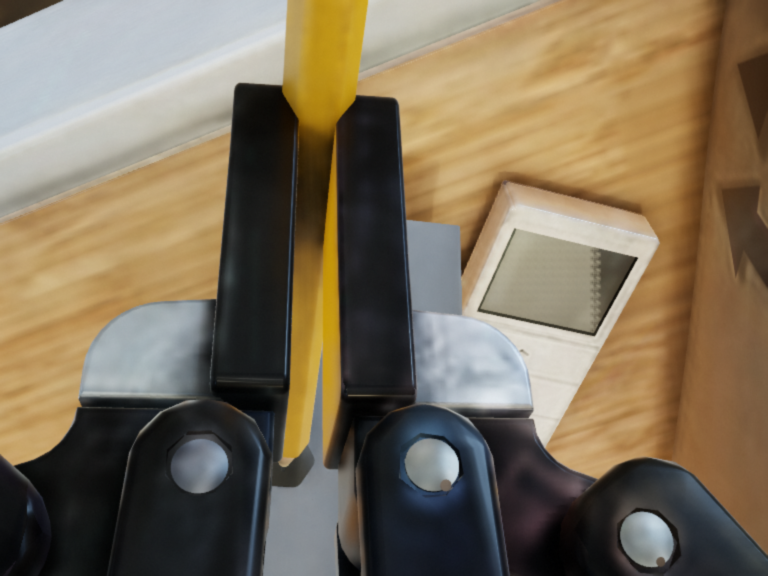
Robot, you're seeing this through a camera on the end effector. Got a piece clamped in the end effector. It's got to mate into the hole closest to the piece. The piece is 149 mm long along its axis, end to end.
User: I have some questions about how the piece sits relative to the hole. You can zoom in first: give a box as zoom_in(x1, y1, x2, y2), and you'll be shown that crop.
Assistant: zoom_in(180, 376, 380, 576)
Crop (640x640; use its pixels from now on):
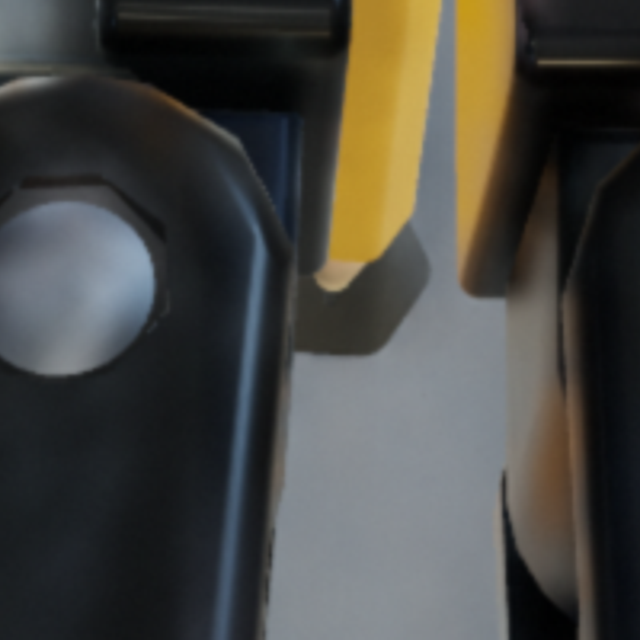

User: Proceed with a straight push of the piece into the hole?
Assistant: Not yet. Tilt the piece's rear end 4.3° nearer to the camera, pivoting on its leading end. Shift the piece 2.9 mm further from the camera. Then guide it straight in.

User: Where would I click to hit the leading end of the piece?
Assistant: (330, 302)

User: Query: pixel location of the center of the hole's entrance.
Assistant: (330, 265)

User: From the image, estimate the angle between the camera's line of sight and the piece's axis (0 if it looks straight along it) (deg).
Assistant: 27.5°

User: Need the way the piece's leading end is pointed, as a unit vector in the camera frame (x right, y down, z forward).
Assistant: [-0.13, 0.63, 0.77]

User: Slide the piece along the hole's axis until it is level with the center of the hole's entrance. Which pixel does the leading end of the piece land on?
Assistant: (329, 312)
